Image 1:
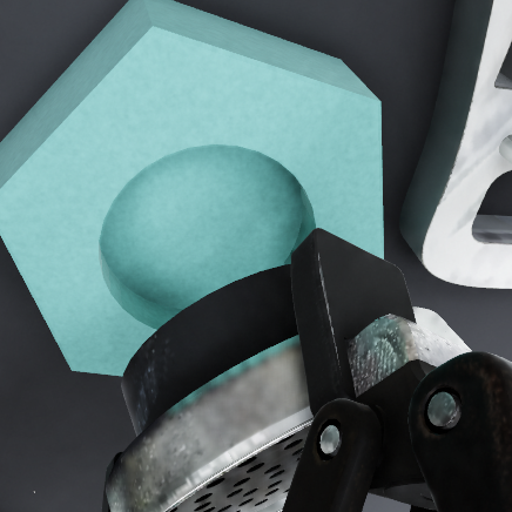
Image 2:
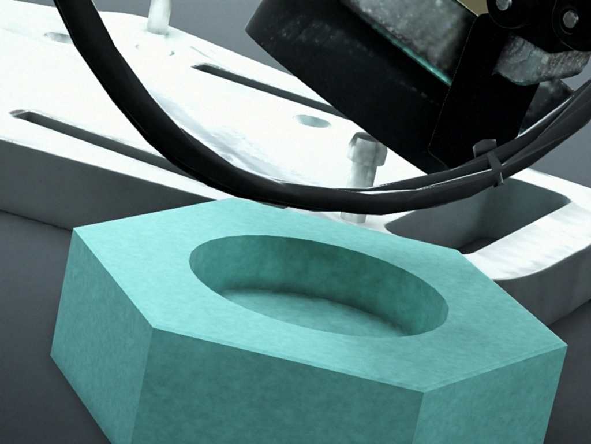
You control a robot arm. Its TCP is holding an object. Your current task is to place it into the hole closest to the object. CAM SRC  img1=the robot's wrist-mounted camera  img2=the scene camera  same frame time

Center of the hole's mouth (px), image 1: (210, 251)
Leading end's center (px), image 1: (237, 341)
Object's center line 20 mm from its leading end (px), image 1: (274, 409)
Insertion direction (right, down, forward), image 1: [-0.21, -0.68, 0.71]
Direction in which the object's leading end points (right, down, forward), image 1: [-0.45, -0.83, 0.33]
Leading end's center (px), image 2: (343, 105)
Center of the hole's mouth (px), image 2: (319, 284)
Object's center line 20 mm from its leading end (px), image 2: (393, 40)
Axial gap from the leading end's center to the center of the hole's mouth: 46 mm
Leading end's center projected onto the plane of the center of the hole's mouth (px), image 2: (306, 281)
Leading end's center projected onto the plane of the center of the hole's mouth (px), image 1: (206, 243)
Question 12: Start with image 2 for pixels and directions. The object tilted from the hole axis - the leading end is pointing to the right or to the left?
Left
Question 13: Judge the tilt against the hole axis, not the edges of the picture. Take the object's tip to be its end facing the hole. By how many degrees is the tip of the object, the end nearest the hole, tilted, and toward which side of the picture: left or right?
25° to the left
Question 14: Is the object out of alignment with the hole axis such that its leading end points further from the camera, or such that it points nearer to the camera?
Nearer
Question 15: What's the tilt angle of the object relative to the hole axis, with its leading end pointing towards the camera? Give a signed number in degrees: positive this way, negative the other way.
11
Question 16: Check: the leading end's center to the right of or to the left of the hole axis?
Left
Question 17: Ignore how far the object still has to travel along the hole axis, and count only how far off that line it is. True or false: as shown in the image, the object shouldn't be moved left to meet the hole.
True
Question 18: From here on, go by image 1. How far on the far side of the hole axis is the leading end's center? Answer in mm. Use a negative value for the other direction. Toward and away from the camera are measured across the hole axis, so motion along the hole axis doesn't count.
-3
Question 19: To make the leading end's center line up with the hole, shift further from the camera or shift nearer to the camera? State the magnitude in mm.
3 mm further
